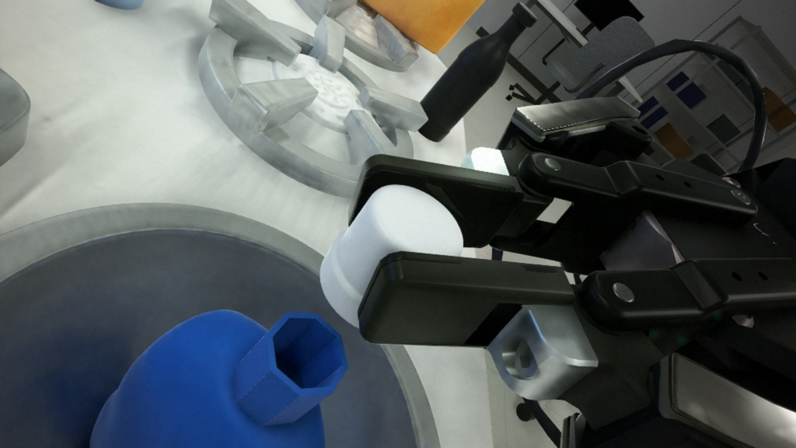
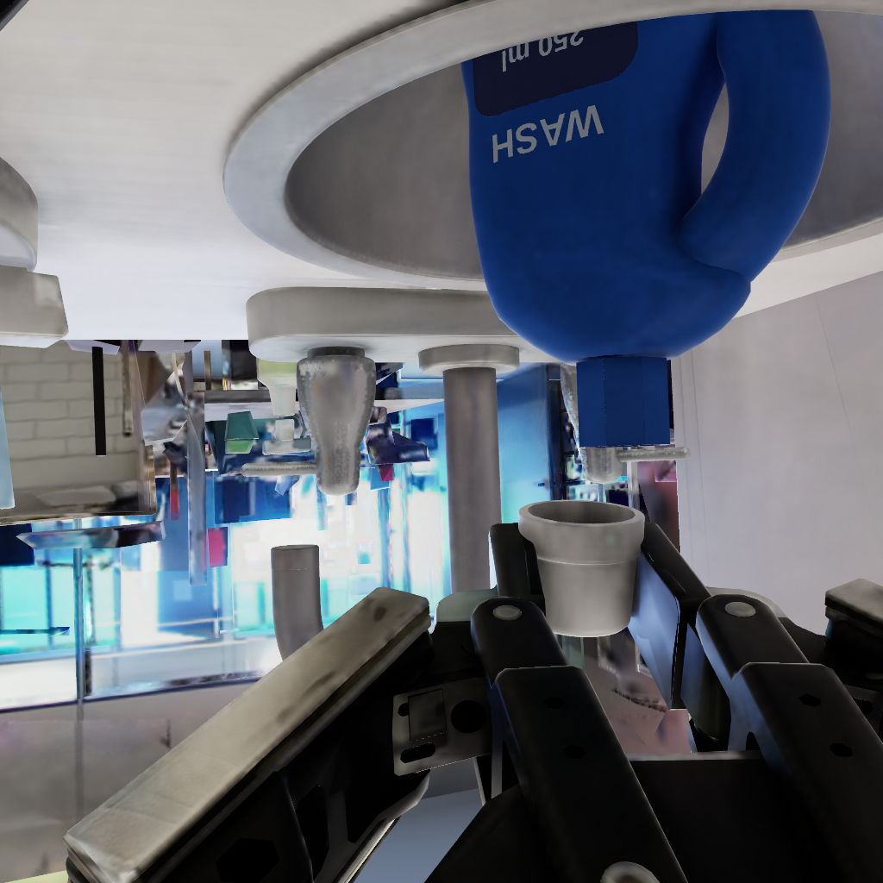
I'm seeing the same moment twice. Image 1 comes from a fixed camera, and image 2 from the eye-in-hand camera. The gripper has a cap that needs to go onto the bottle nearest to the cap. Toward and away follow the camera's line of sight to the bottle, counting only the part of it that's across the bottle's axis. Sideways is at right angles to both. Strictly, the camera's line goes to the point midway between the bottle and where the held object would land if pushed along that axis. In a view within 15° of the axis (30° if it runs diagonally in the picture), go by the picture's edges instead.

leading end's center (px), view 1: (371, 286)
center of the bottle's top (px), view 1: (308, 351)
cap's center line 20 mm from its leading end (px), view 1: (412, 229)
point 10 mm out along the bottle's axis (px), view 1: (332, 330)
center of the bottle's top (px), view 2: (623, 446)
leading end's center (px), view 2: (580, 511)
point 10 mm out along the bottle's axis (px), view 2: (625, 492)
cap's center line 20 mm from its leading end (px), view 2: (577, 606)
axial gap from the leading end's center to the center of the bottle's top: 13 mm
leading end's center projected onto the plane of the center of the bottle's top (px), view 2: (577, 447)
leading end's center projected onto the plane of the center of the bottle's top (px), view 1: (342, 313)
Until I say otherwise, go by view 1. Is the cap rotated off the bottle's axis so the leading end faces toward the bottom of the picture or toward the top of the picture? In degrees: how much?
down, 9°
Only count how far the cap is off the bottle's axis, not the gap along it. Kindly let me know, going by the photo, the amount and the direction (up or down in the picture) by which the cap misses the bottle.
Up, 1 mm
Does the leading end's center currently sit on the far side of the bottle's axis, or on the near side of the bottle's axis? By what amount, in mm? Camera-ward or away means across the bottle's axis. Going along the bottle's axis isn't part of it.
far side, 15 mm
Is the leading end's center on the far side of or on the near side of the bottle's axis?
far side
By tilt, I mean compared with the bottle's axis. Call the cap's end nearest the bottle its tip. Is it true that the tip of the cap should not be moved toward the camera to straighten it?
No
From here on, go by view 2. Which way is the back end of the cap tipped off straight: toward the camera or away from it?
The back end is tipped away from the camera.
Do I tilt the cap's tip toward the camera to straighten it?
No.
